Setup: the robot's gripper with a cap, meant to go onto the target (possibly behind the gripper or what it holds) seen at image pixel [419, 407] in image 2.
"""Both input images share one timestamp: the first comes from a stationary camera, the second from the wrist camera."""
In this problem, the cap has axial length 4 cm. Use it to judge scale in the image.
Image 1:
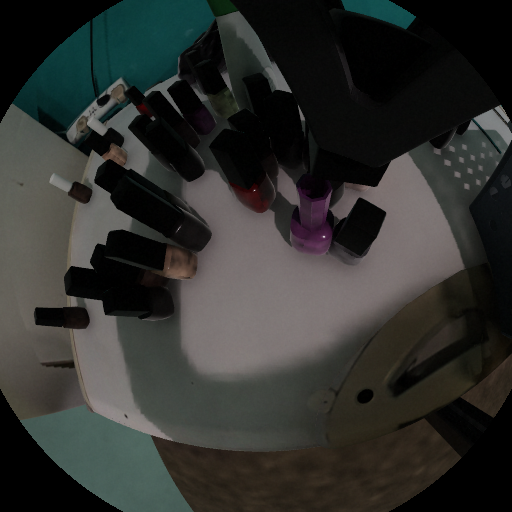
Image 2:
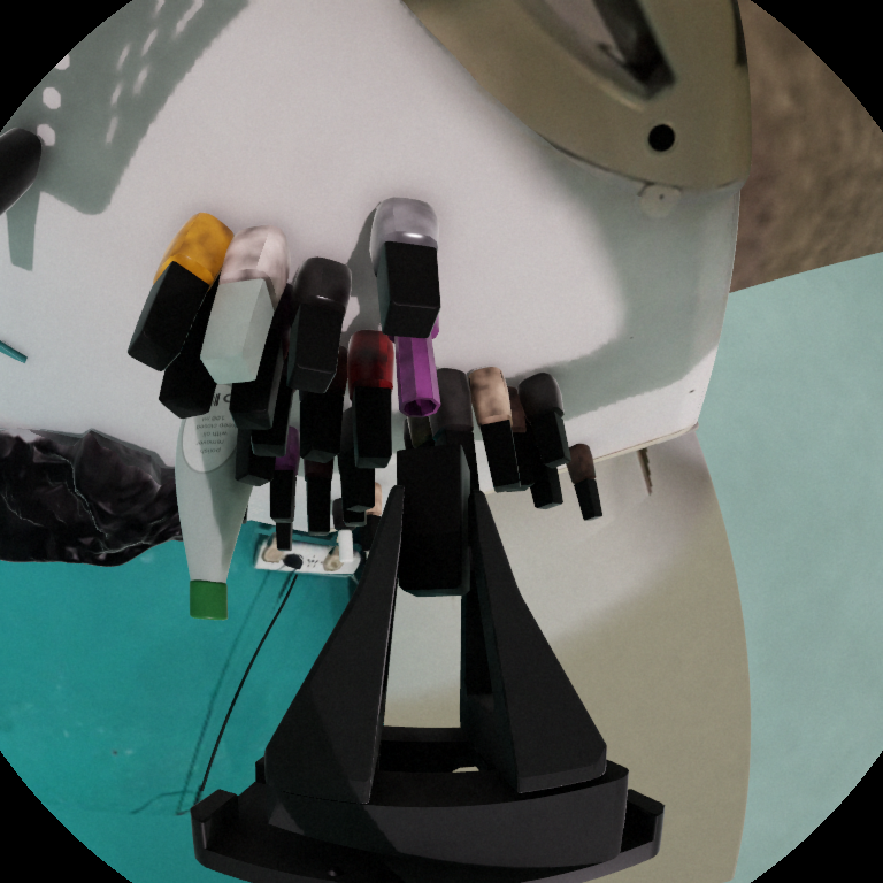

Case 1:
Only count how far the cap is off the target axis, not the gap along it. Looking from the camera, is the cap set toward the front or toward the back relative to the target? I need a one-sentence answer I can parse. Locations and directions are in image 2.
It is set toward the front.
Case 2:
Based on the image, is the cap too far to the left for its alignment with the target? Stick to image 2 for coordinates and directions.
No
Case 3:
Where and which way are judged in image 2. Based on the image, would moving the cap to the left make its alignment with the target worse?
No
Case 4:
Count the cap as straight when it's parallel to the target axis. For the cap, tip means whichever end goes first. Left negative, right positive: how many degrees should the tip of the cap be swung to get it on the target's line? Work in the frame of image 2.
-5.8°
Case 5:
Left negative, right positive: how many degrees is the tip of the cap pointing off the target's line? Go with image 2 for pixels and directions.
5.8°
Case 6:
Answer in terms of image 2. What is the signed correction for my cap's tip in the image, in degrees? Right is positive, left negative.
-5.8°
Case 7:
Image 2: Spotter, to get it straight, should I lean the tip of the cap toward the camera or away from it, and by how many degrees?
Toward the camera, 6.8°
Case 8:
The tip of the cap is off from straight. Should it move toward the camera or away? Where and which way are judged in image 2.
toward
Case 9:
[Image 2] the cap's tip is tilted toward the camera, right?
no
